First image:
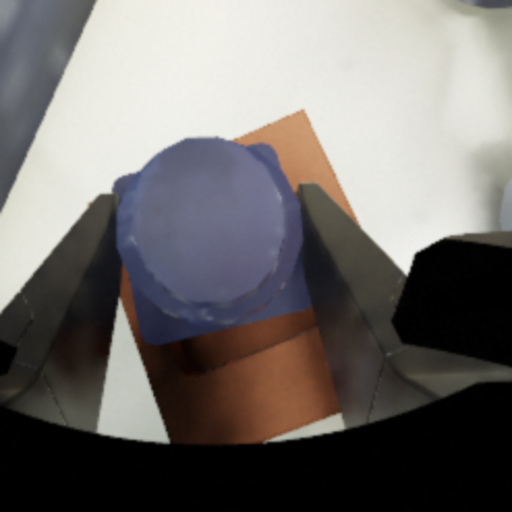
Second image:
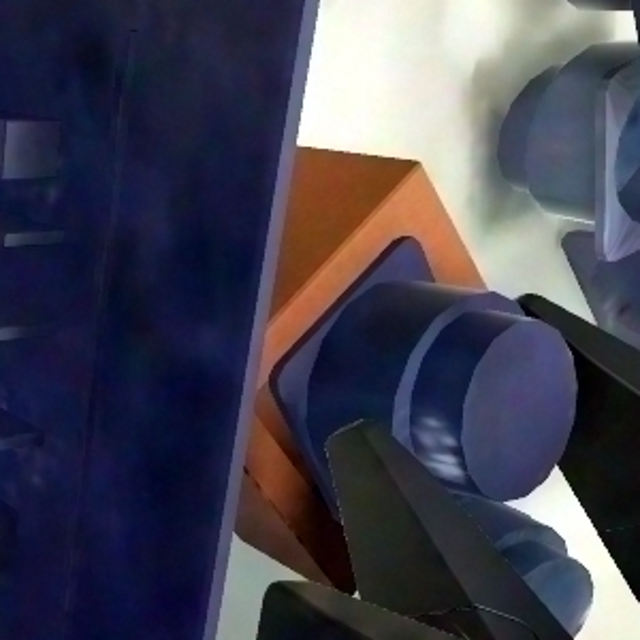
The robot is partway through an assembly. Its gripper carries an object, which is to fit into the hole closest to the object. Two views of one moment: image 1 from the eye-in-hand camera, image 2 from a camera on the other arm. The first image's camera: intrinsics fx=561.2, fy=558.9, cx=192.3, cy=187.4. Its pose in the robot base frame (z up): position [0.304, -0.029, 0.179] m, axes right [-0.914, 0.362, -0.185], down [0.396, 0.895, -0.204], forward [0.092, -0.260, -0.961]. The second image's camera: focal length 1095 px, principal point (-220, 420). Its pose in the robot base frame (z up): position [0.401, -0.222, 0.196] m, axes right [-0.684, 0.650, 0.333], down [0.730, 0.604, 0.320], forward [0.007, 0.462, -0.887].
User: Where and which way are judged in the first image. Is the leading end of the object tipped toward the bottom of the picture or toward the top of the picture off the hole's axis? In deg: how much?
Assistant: 3° down
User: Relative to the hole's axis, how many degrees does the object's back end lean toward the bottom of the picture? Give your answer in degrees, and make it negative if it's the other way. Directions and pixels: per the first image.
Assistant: -3
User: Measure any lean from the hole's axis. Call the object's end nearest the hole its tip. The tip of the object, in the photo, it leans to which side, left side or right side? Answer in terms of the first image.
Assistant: left
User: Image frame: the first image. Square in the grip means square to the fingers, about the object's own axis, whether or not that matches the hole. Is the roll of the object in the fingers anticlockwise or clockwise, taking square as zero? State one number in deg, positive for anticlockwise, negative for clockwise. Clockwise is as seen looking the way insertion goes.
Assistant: 11
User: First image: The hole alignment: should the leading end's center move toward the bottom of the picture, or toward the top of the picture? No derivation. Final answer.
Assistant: Down
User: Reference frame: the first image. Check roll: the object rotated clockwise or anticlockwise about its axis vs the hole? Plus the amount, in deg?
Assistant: 8° clockwise
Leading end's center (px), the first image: (210, 241)
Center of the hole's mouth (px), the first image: (231, 266)
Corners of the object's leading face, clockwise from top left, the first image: (110, 180), (272, 142), (319, 306), (144, 348)
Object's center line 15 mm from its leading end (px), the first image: (209, 229)
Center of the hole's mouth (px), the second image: (367, 390)
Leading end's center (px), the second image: (371, 383)
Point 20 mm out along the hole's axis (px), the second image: (453, 421)
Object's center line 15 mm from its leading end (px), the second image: (444, 397)
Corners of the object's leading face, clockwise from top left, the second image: (404, 228), (467, 388), (340, 530), (262, 376)
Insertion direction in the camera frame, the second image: [-0.33, -0.32, 0.89]
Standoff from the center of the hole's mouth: 6 mm
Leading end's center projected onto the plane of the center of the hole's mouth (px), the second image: (347, 374)
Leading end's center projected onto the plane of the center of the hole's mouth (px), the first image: (214, 243)
